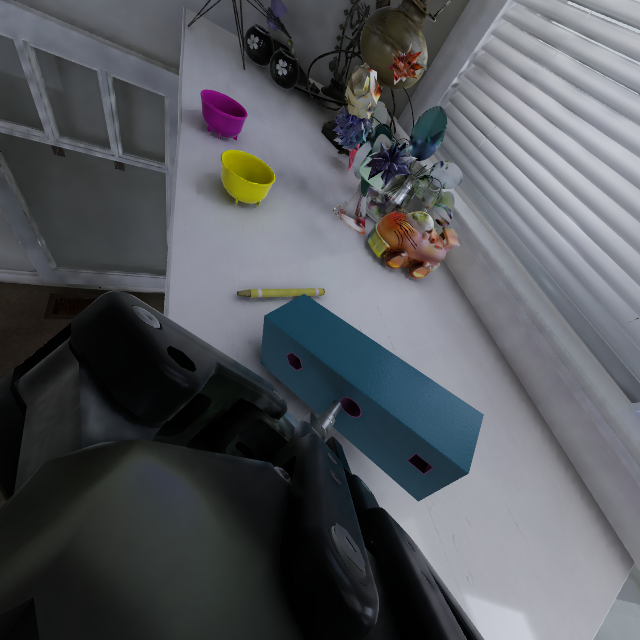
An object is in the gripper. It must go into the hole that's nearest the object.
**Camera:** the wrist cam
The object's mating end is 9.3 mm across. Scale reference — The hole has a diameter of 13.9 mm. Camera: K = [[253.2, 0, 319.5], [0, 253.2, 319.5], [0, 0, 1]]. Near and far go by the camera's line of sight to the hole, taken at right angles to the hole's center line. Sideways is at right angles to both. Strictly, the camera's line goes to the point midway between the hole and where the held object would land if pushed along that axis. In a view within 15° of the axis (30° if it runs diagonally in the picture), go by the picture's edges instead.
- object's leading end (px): (337, 404)
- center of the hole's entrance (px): (350, 407)
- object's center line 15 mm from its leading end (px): (325, 422)
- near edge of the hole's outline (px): (354, 402)
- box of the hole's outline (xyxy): [341, 397, 360, 416]
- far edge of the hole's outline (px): (346, 412)
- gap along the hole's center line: 5.9 mm
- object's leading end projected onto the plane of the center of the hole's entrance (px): (342, 397)
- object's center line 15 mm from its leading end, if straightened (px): (322, 421)

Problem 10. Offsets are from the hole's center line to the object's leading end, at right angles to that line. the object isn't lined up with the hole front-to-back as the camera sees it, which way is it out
forward, toward the camera

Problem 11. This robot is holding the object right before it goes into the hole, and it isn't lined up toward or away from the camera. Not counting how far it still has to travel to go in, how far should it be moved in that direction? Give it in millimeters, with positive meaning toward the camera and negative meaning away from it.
-2.0 mm

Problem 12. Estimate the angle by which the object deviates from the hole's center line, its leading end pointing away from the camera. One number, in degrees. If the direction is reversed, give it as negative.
+6

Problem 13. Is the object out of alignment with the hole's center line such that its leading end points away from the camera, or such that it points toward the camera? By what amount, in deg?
away, 6 degrees
